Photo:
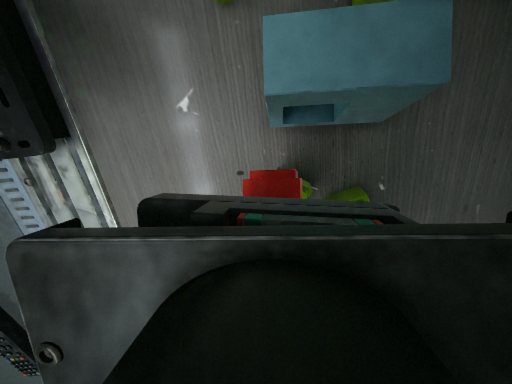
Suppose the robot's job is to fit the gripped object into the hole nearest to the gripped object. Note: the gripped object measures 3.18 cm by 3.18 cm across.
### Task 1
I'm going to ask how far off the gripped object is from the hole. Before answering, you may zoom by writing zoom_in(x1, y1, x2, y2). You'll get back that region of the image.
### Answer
zoom_in(190, 0, 430, 240)
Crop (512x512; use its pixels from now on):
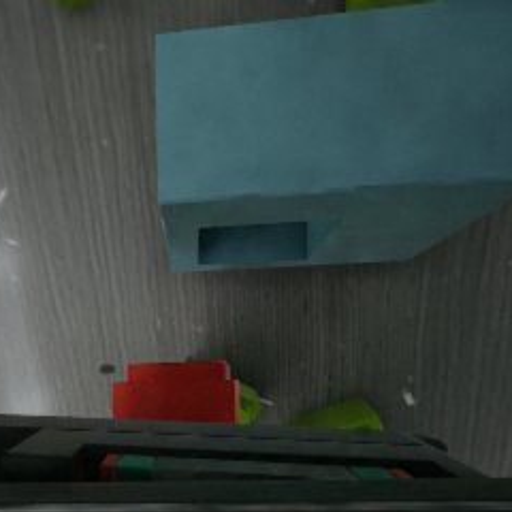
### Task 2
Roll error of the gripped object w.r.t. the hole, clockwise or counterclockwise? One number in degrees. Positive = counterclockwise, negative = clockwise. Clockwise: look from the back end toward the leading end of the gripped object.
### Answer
7.6
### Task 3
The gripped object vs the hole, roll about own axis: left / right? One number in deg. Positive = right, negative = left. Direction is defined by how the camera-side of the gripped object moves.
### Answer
-7.6
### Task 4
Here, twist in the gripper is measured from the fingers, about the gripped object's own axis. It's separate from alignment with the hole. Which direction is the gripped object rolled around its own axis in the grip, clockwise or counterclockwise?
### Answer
Counterclockwise
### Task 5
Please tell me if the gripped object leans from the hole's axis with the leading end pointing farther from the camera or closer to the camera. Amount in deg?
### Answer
Farther, 0.2°
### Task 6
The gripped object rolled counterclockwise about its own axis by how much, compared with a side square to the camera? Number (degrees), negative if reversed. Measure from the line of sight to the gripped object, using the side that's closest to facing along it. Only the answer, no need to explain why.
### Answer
9.2
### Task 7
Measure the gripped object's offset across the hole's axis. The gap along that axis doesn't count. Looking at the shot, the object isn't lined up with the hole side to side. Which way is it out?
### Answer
Left
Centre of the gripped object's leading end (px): x=180, y=364
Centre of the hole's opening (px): x=259, y=245
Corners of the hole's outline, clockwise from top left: x=198, y=227, x=343, y=218, x=307, y=259, x=197, y=265
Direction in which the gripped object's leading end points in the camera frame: [-0.03, -1.00, -0.05]
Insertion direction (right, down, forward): [-0.02, -1.00, -0.05]
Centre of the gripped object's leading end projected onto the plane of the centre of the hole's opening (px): x=178, y=249
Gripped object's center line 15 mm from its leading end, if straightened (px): x=181, y=415
